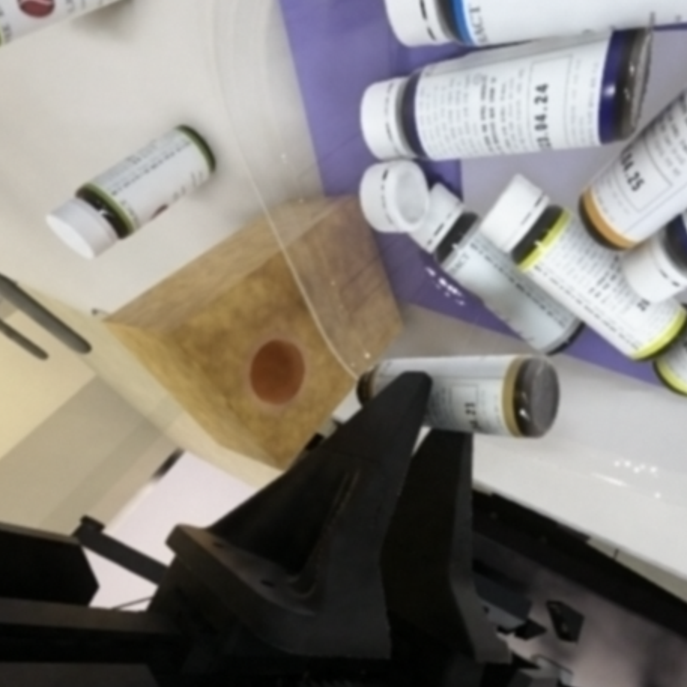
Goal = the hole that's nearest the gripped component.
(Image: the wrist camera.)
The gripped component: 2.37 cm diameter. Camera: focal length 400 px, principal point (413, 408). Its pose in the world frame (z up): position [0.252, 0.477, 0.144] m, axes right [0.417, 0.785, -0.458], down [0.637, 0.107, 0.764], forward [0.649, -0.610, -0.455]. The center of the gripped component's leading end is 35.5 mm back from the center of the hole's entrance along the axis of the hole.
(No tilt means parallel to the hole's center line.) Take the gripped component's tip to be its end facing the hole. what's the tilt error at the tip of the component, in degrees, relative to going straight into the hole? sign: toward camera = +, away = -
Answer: -10.5°
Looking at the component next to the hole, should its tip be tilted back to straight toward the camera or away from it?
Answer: Its tip should be tilted back toward the camera.
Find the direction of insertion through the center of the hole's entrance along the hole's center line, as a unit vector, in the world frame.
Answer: [-0.14, -0.99, 0.00]
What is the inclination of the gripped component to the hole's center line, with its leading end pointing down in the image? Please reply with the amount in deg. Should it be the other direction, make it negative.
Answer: 6.8
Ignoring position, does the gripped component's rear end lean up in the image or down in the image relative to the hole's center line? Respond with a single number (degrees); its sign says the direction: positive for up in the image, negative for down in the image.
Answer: 6.8
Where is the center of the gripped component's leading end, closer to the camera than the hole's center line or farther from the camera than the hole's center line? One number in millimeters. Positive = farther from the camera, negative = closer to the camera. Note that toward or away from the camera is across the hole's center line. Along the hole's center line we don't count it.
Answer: 15.4
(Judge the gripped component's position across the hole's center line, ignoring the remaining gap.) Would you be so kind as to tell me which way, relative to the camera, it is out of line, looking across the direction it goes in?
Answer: Away from the camera
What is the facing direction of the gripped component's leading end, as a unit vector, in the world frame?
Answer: [0.07, -1.00, 0.00]
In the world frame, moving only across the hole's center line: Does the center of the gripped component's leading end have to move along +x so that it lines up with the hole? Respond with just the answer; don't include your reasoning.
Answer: no
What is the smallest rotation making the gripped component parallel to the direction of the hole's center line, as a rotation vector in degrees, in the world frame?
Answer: [0, 0, -12]
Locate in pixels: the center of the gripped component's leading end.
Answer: (371, 390)
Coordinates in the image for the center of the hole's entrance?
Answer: (279, 372)
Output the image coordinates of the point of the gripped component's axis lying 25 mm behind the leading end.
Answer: (421, 392)
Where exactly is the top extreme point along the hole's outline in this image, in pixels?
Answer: (286, 340)
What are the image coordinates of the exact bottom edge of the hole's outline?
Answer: (272, 405)
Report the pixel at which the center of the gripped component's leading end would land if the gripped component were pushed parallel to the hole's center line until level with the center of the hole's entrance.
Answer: (307, 376)
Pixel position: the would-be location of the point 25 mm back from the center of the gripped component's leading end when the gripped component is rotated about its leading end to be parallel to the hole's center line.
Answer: (426, 402)
